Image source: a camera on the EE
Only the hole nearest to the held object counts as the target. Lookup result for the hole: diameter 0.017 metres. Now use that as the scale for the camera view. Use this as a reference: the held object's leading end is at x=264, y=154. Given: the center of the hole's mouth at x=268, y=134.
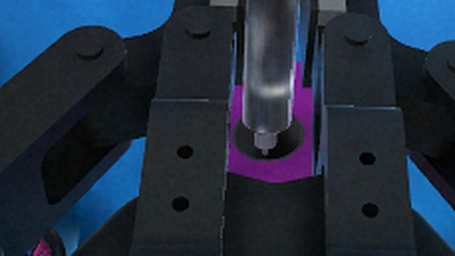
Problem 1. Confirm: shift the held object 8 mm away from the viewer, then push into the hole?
No. Tilt the held object's back end 3.9° to the left and 11.6° toward the viewer, pivoting on its leading end. Then make that move, and guide it straight in.
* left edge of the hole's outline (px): x=234, y=135
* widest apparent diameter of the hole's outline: 68 px
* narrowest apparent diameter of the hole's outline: 49 px
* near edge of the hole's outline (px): x=269, y=159
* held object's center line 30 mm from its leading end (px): x=270, y=46
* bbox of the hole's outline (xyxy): [234, 110, 302, 159]
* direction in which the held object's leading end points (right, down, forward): [-0.07, 0.90, 0.42]
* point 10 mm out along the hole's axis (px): x=267, y=105
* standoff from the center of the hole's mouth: 2 mm
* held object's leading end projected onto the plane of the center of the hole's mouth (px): x=264, y=159
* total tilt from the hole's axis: 12.2°
